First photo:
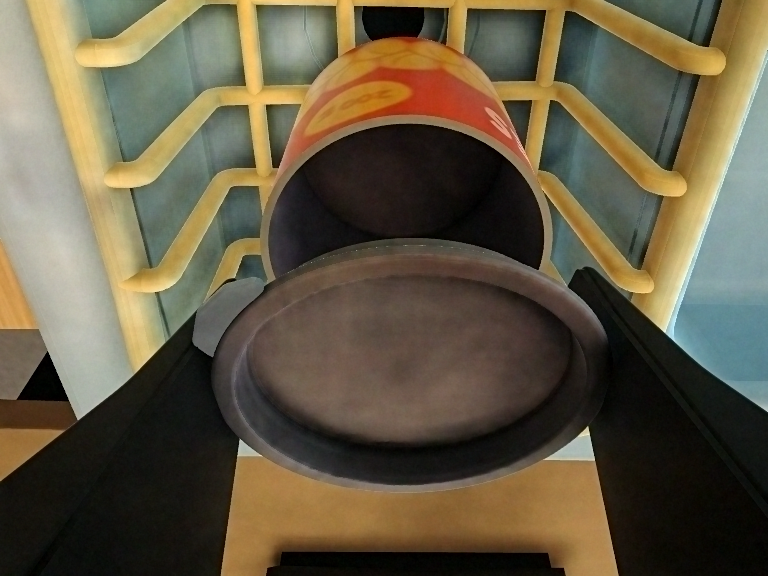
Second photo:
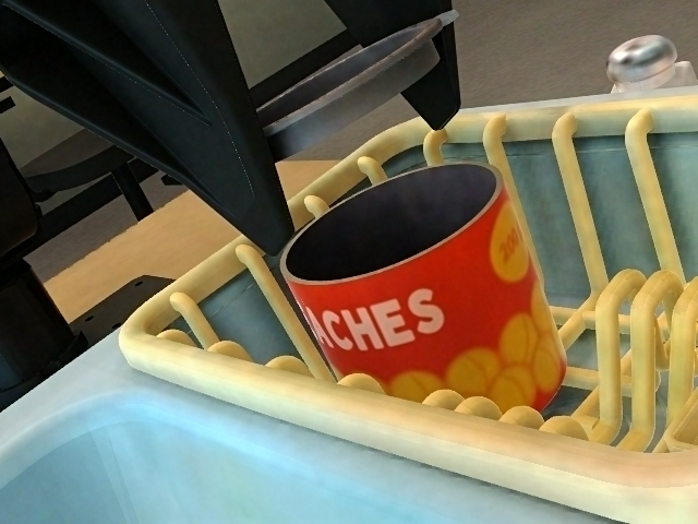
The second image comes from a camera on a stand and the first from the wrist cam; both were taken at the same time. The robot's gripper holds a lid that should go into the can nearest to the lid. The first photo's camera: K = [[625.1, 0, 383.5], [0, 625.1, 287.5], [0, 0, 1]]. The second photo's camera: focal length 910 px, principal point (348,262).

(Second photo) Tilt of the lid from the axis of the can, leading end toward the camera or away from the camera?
Toward
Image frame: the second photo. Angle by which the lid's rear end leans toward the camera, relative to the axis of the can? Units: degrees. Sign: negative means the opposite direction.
-7
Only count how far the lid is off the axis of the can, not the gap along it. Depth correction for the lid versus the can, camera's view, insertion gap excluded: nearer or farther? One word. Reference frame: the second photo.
nearer
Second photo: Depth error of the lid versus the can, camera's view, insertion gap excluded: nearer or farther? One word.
farther
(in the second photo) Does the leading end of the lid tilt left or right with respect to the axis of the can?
Right
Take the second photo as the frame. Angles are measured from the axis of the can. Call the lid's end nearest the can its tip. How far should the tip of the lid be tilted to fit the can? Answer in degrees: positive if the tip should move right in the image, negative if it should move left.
-5°
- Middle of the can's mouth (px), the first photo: (405,253)
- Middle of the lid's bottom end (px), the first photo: (408,360)
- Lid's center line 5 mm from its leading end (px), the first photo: (409,383)
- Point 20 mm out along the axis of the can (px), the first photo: (408,311)
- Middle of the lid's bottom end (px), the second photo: (336,114)
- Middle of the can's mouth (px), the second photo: (389,219)
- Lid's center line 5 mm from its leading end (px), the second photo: (326,96)
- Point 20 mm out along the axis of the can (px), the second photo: (359,151)
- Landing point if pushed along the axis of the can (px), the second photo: (382,219)
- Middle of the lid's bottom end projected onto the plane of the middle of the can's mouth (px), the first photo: (404,264)
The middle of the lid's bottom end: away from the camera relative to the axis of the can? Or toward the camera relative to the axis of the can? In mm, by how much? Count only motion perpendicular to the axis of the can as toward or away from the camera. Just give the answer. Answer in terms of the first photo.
Away, 2.9 mm
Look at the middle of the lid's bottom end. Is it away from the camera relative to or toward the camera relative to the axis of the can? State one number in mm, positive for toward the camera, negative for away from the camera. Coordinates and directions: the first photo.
-2.9
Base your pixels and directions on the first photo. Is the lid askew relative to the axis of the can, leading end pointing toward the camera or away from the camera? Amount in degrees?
Toward, 8°
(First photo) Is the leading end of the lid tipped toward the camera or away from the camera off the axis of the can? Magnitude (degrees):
Toward, 8°
